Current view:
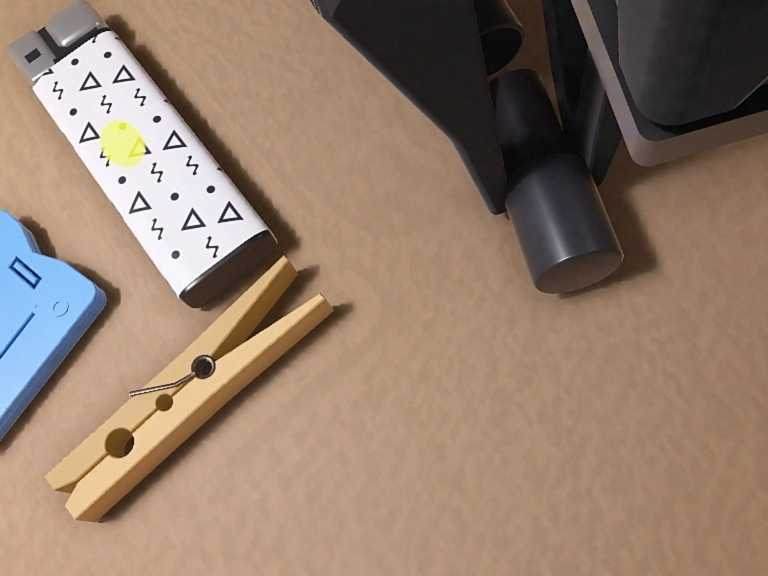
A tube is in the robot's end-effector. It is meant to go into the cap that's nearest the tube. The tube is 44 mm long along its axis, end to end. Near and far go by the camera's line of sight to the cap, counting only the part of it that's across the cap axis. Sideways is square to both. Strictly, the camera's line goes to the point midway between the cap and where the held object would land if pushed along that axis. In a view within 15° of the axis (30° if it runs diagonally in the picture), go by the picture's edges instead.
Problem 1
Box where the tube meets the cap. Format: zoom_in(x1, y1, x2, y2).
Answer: zoom_in(398, 0, 768, 370)
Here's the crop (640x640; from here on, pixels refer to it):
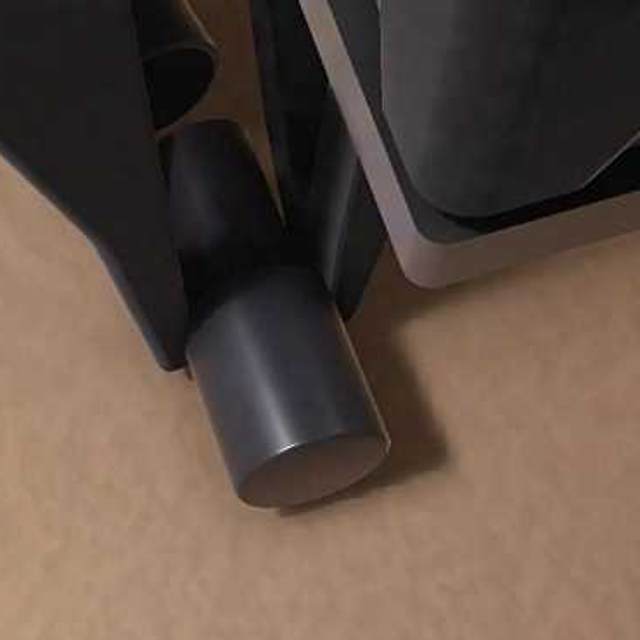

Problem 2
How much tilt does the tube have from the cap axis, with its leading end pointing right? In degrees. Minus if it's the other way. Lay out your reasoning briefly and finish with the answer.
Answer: Leading end at (194, 156)
30 mm back along its center line: (273, 367)
If it were straight, that would be at (315, 355)
The difference has a component of 41.4 px left
At about 9.07 px/mm, that's 41.4 / 9.07 = 4.6 mm
Its rear end leans asin(4.6 / 30) = 9° that way, so its leading end points right
=> 9

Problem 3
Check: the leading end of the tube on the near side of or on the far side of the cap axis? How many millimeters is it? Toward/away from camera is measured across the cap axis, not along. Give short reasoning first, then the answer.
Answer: Leading end at (194, 156), cap at (157, 94)
Gap along the axis ≈ 10.3 mm
Pushed straight in, it lands at (156, 93)
Its miss has a component of 1.9 px to the near side
Scale that way ≈ 4.29 px/mm
Offset = 1.9 / 4.29 = 0.4 mm
=> near side, 0.4 mm

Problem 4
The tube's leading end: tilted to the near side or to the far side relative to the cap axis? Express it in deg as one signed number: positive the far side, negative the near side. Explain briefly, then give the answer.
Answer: If it were straight, the tube would be seen about 61° from end-on
It's seen about 57° from end-on
Its rear end leans 61 - 57 = 4° to the near side, so its leading end points to the far side
=> 4
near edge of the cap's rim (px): (139, 65)
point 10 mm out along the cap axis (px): (194, 155)
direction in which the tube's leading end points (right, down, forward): [-0.24, -0.89, 0.39]
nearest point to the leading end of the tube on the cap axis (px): (195, 157)
